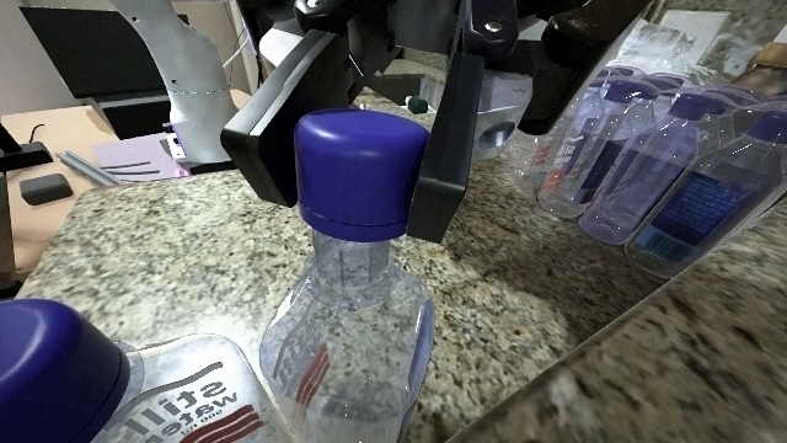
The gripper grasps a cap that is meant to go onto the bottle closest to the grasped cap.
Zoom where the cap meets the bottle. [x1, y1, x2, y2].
[200, 110, 520, 430]
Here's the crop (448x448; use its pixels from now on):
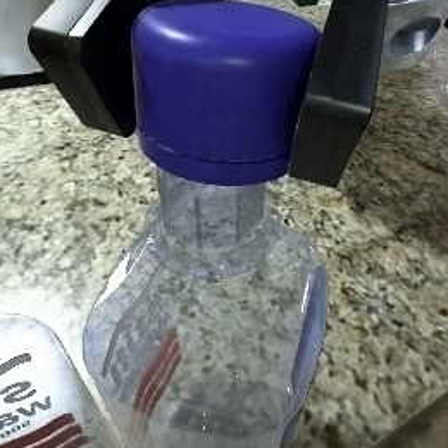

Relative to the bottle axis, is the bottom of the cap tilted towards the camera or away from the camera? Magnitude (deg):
5 degrees towards

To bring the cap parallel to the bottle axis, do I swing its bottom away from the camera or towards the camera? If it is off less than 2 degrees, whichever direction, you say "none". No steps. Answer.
Away

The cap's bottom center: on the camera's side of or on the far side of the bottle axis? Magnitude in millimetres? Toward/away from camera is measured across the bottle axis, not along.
8.2 mm to the camera's side

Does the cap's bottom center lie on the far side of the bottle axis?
No

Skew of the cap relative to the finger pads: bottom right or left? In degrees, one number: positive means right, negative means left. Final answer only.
1

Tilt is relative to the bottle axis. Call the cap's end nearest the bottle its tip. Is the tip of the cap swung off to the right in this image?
No.

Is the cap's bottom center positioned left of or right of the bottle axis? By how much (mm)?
2.9 mm right

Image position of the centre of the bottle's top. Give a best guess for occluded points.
(210, 159)

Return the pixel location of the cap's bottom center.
(225, 136)

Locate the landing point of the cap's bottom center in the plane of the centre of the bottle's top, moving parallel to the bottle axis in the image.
(225, 185)

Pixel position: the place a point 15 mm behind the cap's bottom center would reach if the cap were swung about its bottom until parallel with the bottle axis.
(224, 55)
